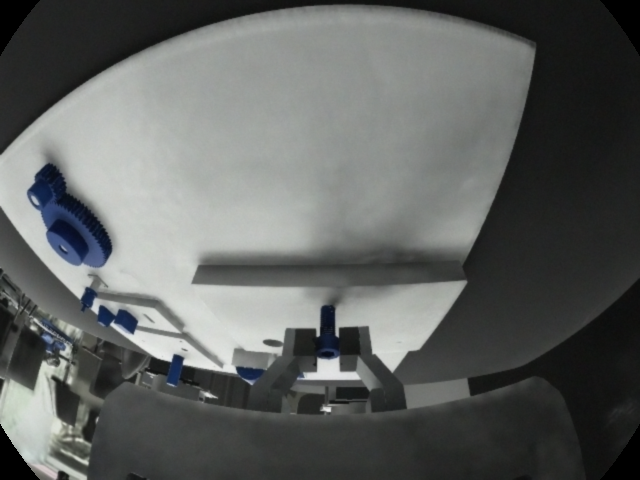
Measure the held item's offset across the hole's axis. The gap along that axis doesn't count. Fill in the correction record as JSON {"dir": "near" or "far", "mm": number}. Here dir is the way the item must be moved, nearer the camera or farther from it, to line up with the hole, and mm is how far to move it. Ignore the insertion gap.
{"dir": "far", "mm": 2.5}
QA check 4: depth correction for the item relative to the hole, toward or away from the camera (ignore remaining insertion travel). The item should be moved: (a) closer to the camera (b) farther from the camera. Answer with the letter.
b
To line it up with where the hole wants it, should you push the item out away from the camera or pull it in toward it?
Push out
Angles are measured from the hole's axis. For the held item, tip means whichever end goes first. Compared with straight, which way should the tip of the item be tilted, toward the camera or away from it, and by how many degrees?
Toward the camera, 9°
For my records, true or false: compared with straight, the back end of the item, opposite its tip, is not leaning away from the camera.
True
